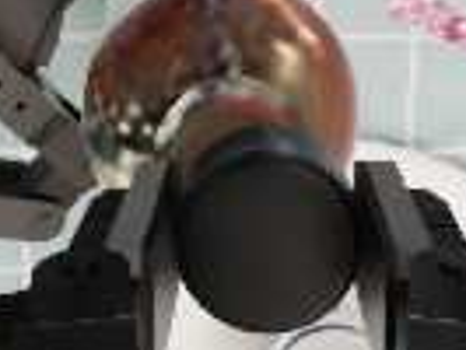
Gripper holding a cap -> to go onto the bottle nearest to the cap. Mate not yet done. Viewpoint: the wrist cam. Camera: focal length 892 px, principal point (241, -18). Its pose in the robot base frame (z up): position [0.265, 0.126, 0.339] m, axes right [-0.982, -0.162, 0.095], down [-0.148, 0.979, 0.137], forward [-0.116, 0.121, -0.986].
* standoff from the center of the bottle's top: 0.4 cm
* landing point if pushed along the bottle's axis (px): (263, 200)
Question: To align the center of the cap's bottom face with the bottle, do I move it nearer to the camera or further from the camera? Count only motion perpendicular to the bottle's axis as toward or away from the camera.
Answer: nearer
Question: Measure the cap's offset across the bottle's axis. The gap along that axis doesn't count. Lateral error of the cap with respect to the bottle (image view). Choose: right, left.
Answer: Right
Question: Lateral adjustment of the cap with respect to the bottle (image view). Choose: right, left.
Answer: Left
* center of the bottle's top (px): (239, 183)
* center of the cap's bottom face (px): (266, 210)
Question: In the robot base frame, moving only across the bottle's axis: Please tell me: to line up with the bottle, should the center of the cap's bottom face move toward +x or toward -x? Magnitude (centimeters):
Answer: +x, 0.5 cm
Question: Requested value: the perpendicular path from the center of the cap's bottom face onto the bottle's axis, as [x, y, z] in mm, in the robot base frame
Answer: [4.7, -2.7, 0.0]
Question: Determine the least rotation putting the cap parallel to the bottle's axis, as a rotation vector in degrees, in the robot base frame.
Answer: [-1, -6, 0]
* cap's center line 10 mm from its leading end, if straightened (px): (273, 234)
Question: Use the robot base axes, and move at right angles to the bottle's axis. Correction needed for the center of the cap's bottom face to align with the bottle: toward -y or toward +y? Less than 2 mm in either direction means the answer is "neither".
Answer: -y
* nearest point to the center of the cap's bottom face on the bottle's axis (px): (242, 192)
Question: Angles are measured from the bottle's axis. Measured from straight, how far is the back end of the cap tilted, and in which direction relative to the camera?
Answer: 4°, toward the camera
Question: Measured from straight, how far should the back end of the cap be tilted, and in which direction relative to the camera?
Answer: 4°, away from the camera
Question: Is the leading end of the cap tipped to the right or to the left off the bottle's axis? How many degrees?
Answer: right, 5°
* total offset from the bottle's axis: 0.5 cm
